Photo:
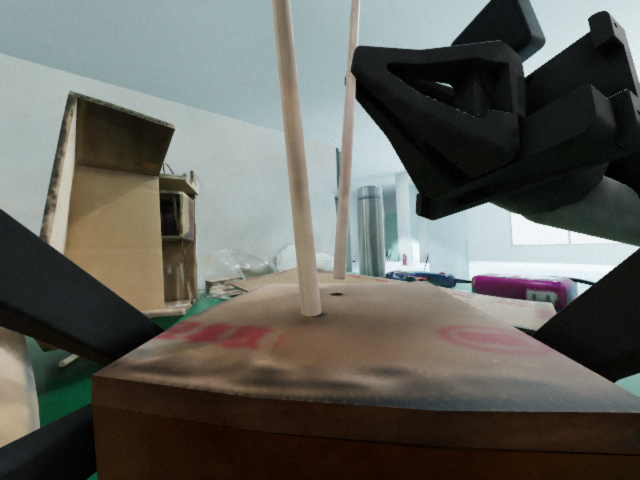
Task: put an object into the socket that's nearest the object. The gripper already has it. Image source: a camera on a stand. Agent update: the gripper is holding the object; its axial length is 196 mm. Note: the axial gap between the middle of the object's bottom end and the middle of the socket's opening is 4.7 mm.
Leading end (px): [339, 279]
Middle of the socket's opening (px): [336, 294]
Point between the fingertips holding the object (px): [349, 64]
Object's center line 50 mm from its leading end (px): [346, 156]
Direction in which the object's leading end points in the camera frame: [-0.08, 0.97, -0.24]
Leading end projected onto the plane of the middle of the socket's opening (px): [339, 292]
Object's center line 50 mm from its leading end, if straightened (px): [334, 141]
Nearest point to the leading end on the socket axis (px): [335, 280]
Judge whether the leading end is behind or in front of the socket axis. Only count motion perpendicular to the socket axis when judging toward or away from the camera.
Behind
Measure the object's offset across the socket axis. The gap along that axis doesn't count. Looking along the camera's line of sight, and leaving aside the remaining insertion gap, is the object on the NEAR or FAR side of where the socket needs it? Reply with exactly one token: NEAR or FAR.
FAR
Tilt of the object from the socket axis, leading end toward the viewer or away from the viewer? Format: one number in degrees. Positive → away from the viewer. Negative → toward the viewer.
-13
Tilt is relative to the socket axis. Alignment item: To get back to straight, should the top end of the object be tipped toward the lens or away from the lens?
The top end should be tipped 13° toward the lens.
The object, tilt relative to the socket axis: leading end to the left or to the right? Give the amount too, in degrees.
Left, 6°
